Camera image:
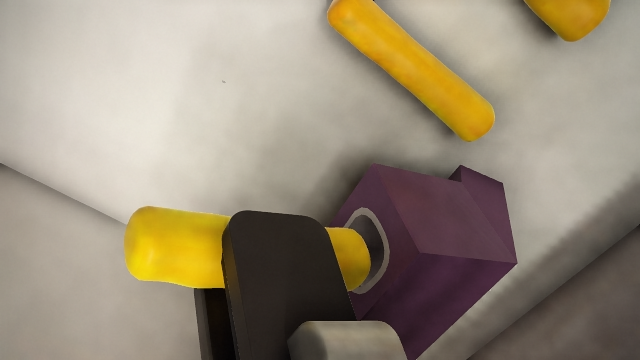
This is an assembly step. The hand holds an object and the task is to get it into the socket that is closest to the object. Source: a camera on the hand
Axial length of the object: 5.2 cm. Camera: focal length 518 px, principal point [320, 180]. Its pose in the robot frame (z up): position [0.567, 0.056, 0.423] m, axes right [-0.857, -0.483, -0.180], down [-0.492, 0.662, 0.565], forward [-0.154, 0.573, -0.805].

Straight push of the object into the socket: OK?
No. Shift the object 2.5 mm toward the top of the picture and 7.4 mm away from the viewer. Then slide it straight in.

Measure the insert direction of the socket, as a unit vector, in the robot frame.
[-0.87, 0.00, -0.49]

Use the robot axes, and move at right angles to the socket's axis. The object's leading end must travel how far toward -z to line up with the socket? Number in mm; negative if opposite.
5.8

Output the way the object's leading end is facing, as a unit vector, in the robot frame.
[-0.88, -0.02, -0.48]
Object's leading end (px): [357, 260]
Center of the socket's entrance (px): [360, 249]
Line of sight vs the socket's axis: 53°
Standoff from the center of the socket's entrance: 6.1 mm
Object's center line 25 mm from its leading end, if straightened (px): [263, 251]
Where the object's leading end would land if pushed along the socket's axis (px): [377, 262]
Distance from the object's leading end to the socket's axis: 7.8 mm
